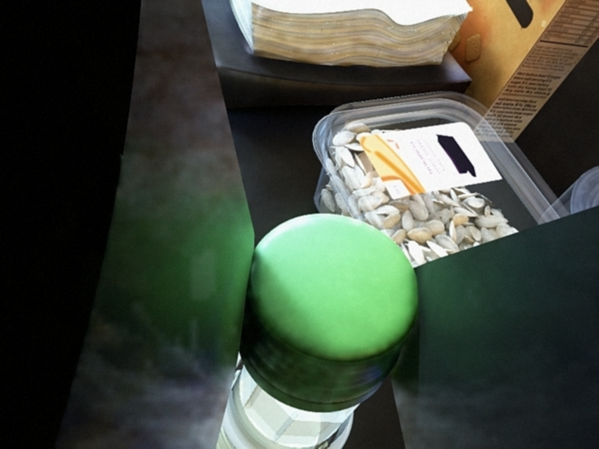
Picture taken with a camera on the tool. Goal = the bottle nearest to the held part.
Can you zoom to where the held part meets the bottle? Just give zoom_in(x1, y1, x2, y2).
zoom_in(170, 199, 420, 449)
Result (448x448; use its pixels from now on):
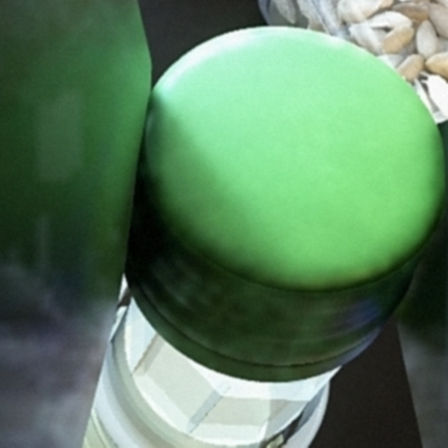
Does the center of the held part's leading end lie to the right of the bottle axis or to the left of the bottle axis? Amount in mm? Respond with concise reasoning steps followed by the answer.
Leading end at [262, 244], bottle at [260, 293]
Gap along the axis ≈ 4.2 mm
Pushed straight on, it lands at [248, 263]
Its miss has a component of 11.6 px to the left
Scale that way ≈ 10.45 px/mm
Offset = 11.6 / 10.45 = 1.1 mm
Answer: 1.1 mm left
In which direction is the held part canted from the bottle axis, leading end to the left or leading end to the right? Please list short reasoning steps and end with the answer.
Leading end at [262, 244]
10 mm back along its center line: [282, 188]
If it were straight, that would be at [297, 193]
The difference has a component of 14.6 px to the left
At about 11.63 px/mm, that's 14.6 / 11.63 = 1.3 mm
Its tail end leans asin(1.3 / 10) = 7° that way, so its leading end points to the right
Answer: Right
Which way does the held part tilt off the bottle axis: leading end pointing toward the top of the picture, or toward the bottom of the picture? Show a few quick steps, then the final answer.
Leading end at [262, 244]
10 mm back along its center line: [282, 188]
If it were straight, that would be at [297, 193]
The difference has a component of 3.9 px toward the top of the picture
At about 10.74 px/mm, that's 3.9 / 10.74 = 0.4 mm
Its tail end leans asin(0.4 / 10) = 2° that way, so its leading end points toward the bottom of the picture
Answer: Down
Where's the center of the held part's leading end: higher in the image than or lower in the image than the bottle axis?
Higher
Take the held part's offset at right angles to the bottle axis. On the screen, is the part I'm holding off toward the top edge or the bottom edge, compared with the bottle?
top
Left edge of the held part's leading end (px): [119, 235]
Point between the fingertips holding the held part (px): [259, 156]
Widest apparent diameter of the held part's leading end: 287 px
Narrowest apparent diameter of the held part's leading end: 251 px
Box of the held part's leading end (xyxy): [119, 125, 400, 383]
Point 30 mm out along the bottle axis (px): [384, 128]
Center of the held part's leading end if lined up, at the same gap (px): [274, 274]
